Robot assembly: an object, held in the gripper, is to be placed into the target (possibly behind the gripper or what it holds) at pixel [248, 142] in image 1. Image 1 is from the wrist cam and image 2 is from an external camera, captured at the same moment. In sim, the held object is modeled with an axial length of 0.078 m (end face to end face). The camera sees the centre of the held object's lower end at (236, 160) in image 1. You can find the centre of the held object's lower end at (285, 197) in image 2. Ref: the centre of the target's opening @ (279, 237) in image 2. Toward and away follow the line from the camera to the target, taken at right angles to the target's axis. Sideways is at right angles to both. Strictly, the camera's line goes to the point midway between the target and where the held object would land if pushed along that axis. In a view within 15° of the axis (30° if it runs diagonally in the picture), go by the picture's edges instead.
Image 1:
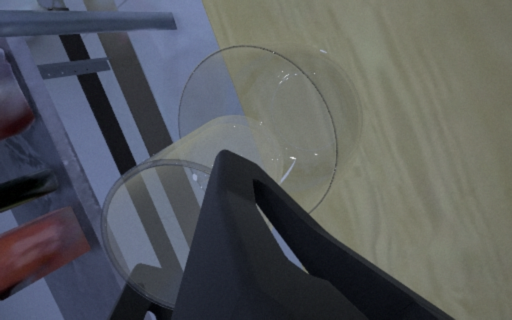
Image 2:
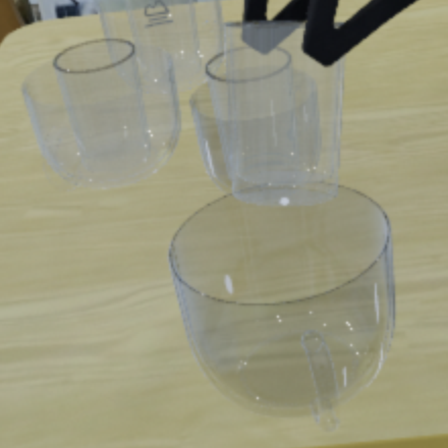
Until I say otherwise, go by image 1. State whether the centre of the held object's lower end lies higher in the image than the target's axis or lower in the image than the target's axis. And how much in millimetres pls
lower, 5.5 mm

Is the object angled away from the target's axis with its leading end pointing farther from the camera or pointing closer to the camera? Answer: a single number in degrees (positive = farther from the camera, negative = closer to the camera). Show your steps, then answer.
Leading end at (236, 160)
50 mm back along its center line: (206, 203)
If it were straight, that would be at (165, 199)
The difference has a component of 27.8 px closer to the camera
At about 1.73 px/mm, that's 27.8 / 1.73 = 16.1 mm
Its tail end leans asin(16.1 / 50) = 19° that way, so its leading end points farther from the camera
So: +19

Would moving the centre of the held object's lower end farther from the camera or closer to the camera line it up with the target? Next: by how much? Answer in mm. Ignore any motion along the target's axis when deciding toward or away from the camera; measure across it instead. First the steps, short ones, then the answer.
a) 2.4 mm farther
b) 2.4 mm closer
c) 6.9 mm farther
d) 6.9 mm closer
Image 1: leading end at (236, 160), target at (248, 142)
Image 2: leading end at (285, 197), target at (279, 237)
Let g be the gap along the axis, d the offset away from image 1's camera, and s the offset downward in image 1
s ≈ 5.5 mm
In image 1 it looks 9.3 mm out along the axis: 0.6 g + 0.8 d - 0.02 s = 9.3
In image 2 it looks 17.4 mm out along the axis: 0.84 g - 0.54 d + 0.04 s = 17.4
Solving: g = 18.9 mm, d = -2.4 mm
So: a

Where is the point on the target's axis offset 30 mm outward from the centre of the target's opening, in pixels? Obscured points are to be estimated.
(214, 159)

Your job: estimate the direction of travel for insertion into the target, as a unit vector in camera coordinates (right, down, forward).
[0.52, -0.31, 0.80]

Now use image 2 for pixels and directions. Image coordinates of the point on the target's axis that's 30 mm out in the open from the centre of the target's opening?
(270, 180)

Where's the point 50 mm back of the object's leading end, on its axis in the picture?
(285, 85)

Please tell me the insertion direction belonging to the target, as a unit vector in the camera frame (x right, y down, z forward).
[0.11, 0.88, 0.46]

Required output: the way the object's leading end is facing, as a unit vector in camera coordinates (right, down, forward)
[0.00, 0.99, 0.13]

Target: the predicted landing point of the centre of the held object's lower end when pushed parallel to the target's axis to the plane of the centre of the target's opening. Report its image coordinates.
(290, 232)

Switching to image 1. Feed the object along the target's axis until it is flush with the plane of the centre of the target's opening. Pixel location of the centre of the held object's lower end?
(256, 149)

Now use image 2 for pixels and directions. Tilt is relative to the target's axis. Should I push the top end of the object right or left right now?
Left
